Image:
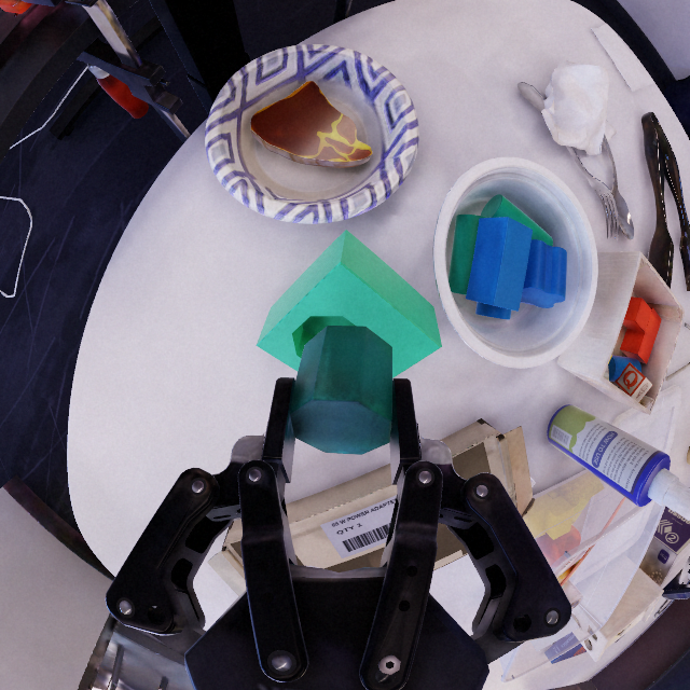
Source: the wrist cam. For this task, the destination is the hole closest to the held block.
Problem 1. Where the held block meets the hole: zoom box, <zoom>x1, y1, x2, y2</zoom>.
<zoom>250, 220, 510, 480</zoom>
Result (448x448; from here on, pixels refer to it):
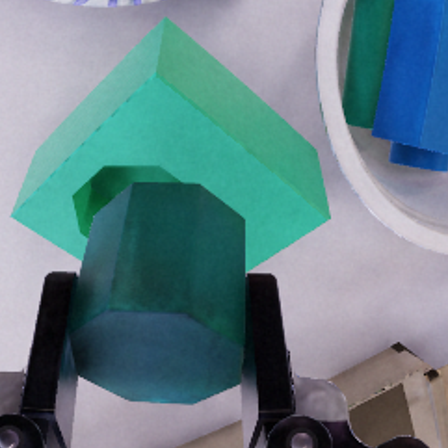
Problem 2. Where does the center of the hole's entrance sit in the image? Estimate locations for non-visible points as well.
(137, 215)
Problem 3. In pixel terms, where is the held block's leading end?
(170, 237)
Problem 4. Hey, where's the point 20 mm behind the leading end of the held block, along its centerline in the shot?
(163, 297)
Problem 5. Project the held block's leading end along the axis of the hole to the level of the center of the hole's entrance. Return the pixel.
(176, 172)
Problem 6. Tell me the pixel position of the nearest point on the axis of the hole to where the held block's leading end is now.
(127, 280)
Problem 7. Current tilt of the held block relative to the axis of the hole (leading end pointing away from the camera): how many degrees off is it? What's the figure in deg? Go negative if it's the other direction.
-0.8
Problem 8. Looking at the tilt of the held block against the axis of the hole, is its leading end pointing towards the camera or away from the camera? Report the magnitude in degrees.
0.8° towards
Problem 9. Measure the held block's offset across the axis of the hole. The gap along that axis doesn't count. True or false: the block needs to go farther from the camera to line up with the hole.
True
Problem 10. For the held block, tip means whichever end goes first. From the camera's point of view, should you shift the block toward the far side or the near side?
The far side
